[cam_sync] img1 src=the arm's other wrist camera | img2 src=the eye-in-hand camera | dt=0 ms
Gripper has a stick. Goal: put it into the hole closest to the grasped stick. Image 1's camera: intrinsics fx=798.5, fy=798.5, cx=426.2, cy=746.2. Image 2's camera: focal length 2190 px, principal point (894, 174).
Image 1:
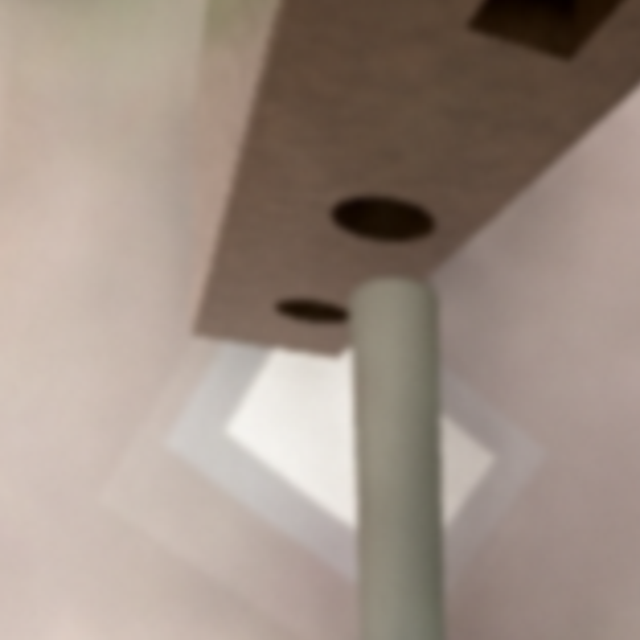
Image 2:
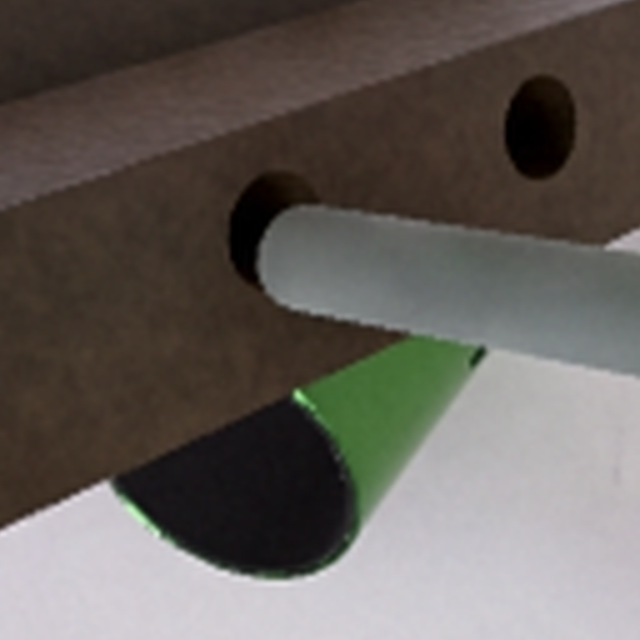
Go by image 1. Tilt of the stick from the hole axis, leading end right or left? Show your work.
Leading end at (393, 295)
30 mm back along its center line: (402, 634)
If it were straight, that would be at (374, 632)
The difference has a component of 27.3 px right
At about 10.48 px/mm, that's 27.3 / 10.48 = 2.6 mm
Its rear end leans asin(2.6 / 30) = 5° that way, so its leading end points left
Answer: Left
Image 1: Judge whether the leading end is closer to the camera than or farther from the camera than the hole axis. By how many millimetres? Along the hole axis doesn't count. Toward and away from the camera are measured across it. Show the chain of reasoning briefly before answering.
Image 1: leading end at (393, 295), hole at (383, 220)
Image 2: leading end at (299, 256), hole at (276, 231)
Let g be the gap along the axis, d the offset away from image 1's camera, and s the offset to the right in image 1
s ≈ 1.3 mm
In image 1 it looks 5.5 mm out along the axis: 0.94 g + 0.35 d = 5.5
In image 2 it looks 1.7 mm across the axis (down is positive): -0.63 d - 0.77 s = 1.7
Solving: g = 7.4 mm, d = -4.3 mm
Answer: Closer, 4.3 mm
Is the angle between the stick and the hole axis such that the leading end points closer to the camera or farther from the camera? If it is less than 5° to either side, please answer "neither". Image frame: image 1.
Farther
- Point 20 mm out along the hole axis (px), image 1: (370, 448)
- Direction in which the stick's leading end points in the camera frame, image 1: [-0.02, -0.99, -0.11]
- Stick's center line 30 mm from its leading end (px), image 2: (557, 301)
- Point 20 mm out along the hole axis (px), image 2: (462, 257)
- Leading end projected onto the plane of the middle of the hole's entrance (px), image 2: (233, 246)
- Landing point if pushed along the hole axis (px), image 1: (399, 201)
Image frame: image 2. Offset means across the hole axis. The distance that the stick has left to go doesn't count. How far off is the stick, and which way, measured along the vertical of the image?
1.7 mm toward the bottom
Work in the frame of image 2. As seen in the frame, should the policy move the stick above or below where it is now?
Above
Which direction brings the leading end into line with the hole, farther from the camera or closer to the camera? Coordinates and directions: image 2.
Farther
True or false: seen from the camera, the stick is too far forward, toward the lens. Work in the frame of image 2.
True
